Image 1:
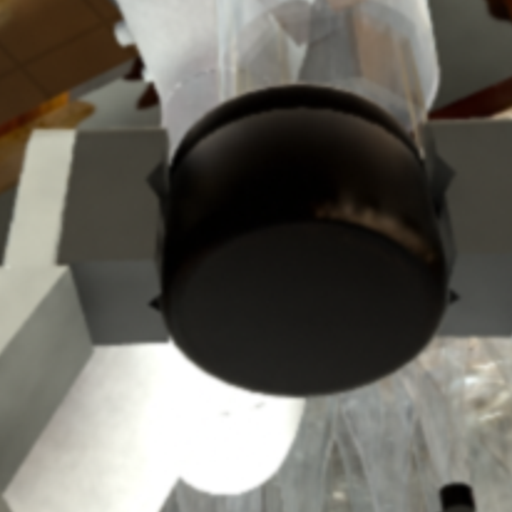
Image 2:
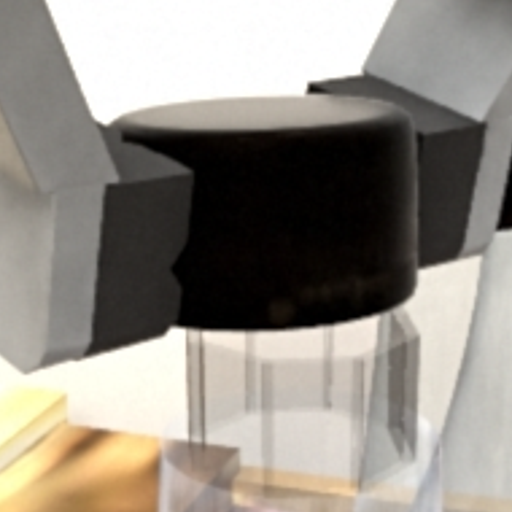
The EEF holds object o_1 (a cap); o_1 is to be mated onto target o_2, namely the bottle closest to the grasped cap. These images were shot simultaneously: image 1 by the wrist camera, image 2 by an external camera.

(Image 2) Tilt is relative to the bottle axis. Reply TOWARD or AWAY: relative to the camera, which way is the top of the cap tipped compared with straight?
AWAY
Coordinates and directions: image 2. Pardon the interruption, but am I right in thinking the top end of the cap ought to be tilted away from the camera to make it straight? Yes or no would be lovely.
No
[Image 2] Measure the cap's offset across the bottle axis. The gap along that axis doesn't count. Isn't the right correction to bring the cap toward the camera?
No
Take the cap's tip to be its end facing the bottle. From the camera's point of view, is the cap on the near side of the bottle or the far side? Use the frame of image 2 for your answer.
The near side.
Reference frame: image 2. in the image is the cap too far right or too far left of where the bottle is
too far left
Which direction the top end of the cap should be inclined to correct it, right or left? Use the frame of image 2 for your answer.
It should be inclined to the right.
